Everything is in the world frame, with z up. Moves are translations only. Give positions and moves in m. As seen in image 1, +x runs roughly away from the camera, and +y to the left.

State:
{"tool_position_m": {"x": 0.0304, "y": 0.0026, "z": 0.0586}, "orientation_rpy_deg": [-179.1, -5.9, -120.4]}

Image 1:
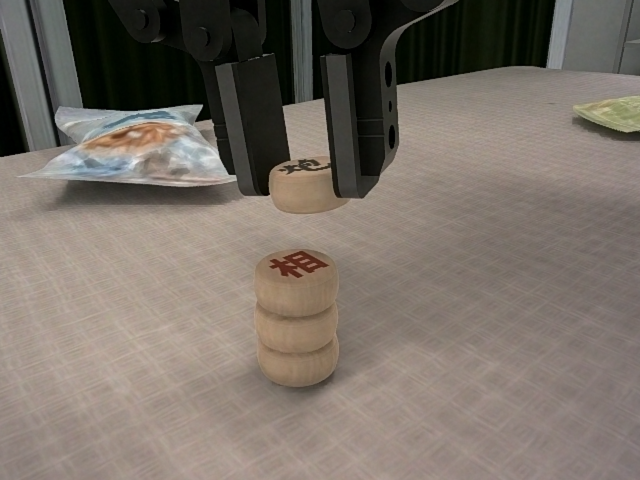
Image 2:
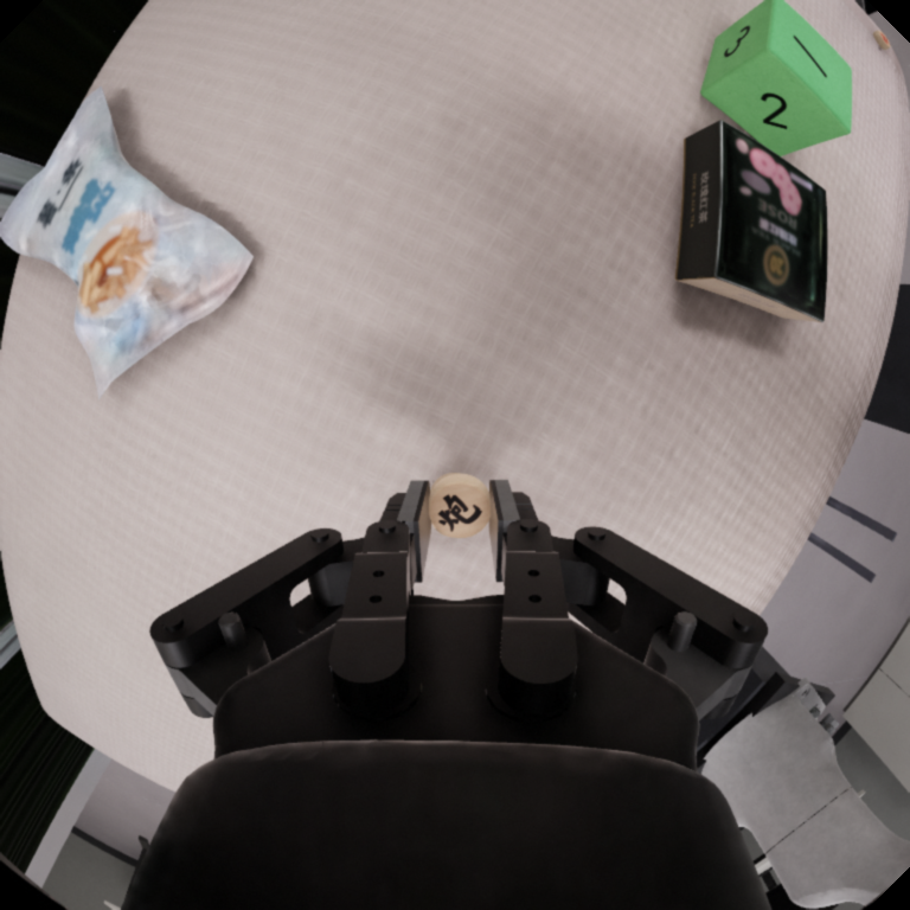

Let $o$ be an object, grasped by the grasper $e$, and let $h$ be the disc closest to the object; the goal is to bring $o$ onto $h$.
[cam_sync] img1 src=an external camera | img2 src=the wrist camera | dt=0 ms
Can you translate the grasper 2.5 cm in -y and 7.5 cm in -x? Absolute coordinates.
{"x": -0.0446, "y": -0.0224, "z": 0.0586}
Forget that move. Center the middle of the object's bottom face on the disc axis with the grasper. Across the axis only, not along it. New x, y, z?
{"x": 0.0192, "y": 0.0095, "z": 0.0586}
